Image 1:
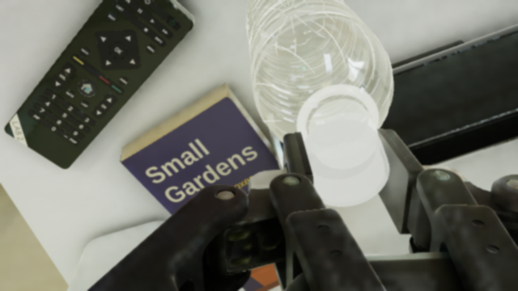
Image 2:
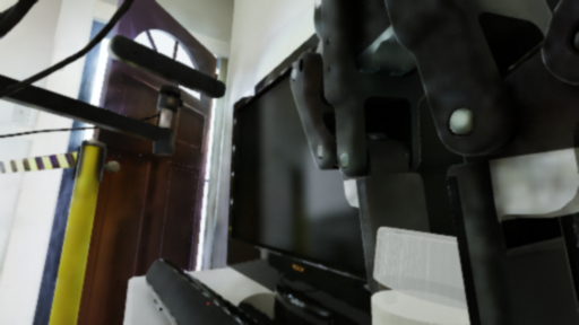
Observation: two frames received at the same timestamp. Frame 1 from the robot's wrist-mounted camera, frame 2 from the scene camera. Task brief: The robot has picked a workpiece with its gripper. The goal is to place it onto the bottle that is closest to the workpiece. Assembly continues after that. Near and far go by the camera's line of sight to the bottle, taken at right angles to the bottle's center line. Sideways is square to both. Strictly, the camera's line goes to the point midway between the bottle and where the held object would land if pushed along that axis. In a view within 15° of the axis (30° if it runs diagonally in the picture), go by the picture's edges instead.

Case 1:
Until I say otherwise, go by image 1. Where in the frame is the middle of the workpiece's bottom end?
(340, 152)
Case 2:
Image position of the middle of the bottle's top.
(345, 141)
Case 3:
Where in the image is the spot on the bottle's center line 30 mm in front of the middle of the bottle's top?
(366, 190)
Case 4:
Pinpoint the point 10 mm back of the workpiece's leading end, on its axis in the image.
(345, 170)
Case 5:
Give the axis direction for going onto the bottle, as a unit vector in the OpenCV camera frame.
[-0.05, -0.51, 0.86]
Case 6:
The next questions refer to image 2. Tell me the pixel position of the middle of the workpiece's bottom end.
(434, 289)
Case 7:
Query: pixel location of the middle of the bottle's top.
(420, 303)
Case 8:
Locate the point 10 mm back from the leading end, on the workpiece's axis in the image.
(435, 248)
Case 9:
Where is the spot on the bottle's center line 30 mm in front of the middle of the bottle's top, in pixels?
(412, 185)
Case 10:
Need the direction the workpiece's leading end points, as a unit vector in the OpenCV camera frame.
[-0.14, 0.97, -0.19]
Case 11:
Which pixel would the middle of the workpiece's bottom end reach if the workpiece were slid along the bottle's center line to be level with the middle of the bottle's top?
(435, 306)
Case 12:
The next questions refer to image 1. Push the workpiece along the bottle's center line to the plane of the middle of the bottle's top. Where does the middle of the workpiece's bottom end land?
(338, 147)
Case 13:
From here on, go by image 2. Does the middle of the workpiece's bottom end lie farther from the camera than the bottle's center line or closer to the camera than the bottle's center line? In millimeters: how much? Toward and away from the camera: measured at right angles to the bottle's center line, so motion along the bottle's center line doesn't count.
closer, 0.3 mm
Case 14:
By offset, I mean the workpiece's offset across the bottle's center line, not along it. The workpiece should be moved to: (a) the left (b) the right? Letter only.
a
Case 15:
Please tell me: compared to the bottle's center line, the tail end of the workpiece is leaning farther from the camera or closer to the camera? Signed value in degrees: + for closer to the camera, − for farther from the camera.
-3
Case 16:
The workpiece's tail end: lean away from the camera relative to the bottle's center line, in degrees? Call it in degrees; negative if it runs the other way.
3
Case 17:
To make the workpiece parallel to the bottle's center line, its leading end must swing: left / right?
right
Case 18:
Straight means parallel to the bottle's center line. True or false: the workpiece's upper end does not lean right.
false
